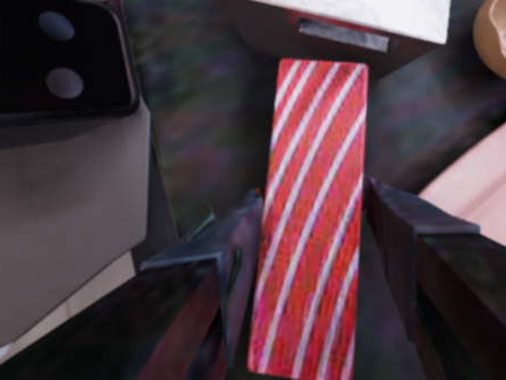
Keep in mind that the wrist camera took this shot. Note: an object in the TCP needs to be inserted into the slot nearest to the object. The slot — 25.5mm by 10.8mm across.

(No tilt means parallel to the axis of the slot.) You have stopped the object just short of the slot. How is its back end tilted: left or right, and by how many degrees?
Right, 8°
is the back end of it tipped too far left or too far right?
right
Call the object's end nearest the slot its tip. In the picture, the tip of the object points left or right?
left
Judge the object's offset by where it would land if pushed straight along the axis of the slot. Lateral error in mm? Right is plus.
-4.2 mm
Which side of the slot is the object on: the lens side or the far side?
the far side
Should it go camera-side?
Yes.
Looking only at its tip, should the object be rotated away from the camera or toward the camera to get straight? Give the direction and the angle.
Away from the camera, 5°
